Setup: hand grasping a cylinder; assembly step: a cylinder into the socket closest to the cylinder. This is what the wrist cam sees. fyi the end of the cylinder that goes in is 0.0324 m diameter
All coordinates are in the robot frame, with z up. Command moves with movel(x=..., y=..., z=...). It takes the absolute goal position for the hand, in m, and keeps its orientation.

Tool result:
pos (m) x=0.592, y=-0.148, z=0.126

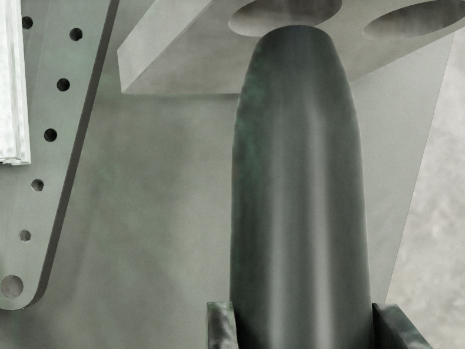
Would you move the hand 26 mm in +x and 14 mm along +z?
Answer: movel(x=0.618, y=-0.148, z=0.140)
